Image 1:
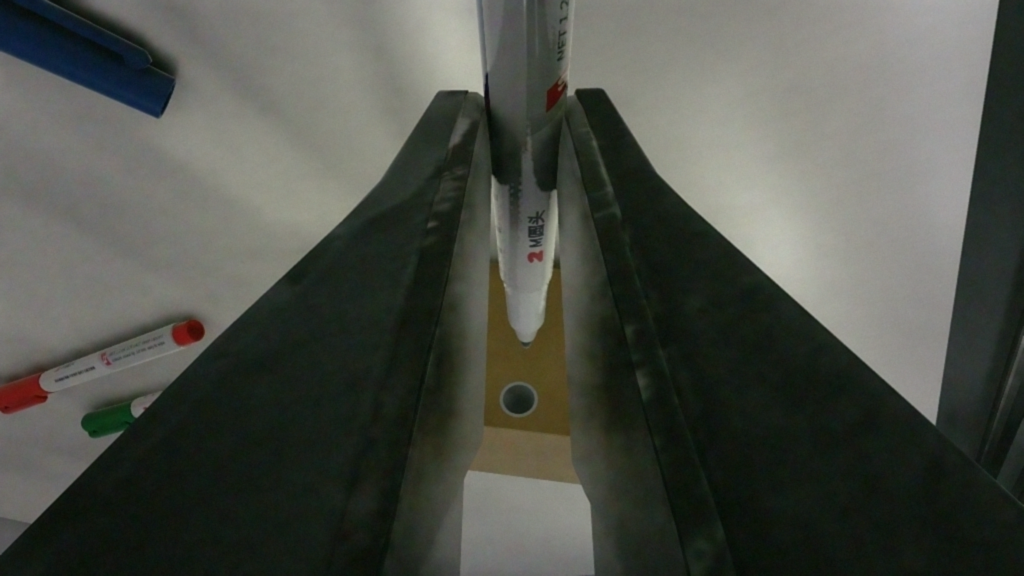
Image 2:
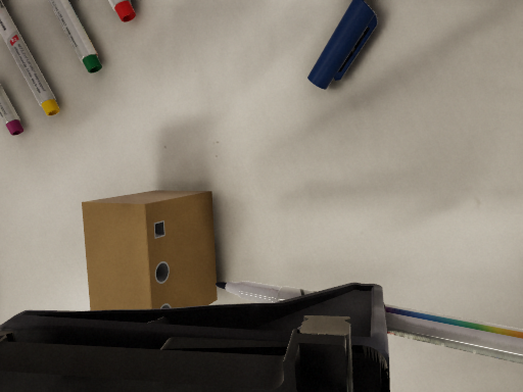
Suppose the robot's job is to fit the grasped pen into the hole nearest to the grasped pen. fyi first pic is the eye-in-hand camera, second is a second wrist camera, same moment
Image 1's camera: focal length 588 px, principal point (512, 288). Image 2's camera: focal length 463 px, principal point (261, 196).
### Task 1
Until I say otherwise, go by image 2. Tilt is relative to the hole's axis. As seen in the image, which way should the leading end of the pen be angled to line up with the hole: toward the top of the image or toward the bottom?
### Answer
bottom
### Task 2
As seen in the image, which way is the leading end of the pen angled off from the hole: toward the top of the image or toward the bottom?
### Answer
top
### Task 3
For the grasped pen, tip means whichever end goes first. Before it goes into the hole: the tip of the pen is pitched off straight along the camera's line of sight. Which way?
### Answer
Away from the lens
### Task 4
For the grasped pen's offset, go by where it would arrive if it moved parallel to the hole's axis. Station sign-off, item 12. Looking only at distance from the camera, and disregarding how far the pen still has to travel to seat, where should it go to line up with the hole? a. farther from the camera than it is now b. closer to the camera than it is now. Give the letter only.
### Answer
b
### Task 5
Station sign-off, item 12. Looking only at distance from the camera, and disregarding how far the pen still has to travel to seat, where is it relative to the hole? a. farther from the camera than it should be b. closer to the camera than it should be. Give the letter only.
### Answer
a
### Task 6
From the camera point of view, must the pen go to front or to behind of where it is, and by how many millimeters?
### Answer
To front, 1.3 mm
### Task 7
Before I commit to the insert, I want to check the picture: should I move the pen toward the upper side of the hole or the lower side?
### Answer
Move it toward the upper side in the picture.
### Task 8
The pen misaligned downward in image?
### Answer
Yes
